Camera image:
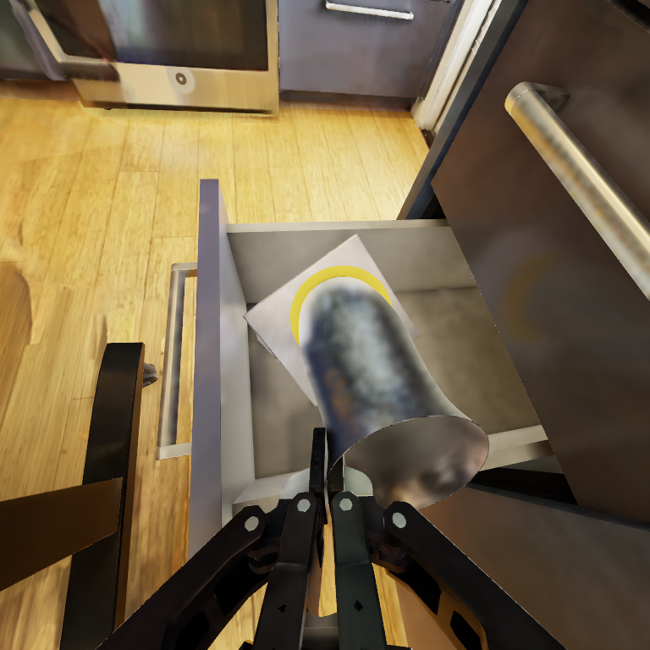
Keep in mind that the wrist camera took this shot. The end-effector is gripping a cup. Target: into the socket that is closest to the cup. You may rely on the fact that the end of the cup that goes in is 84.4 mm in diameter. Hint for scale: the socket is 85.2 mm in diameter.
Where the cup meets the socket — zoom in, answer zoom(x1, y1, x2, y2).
zoom(170, 170, 530, 530)
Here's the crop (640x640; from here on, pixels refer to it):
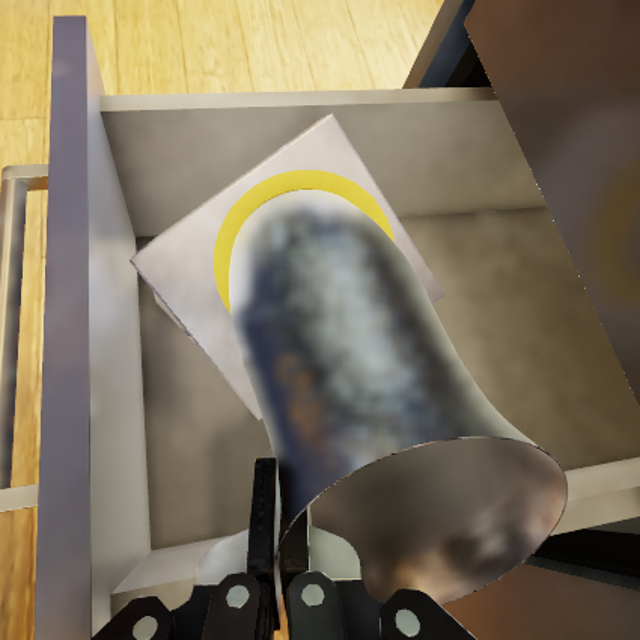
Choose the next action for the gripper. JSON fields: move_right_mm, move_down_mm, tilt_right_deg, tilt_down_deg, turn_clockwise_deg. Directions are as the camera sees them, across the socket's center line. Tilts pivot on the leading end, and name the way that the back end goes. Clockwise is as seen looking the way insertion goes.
{"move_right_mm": 3.7, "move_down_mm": 6.6, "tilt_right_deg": -5, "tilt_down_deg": -17, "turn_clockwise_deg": 0}
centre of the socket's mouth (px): [305, 263]
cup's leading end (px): [302, 257]
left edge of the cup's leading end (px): [231, 261]
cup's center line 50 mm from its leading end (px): [324, 308]
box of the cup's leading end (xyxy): [231, 189, 371, 315]
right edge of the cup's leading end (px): [371, 253]
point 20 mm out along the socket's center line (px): [310, 271]
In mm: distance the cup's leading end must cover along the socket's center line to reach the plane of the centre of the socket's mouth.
Can't tell exactly from nearly end-on: roughly 0 to 21 mm. A side view would settle it.
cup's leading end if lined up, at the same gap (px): [309, 268]
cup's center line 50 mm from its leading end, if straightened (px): [317, 279]
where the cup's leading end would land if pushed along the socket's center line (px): [299, 252]
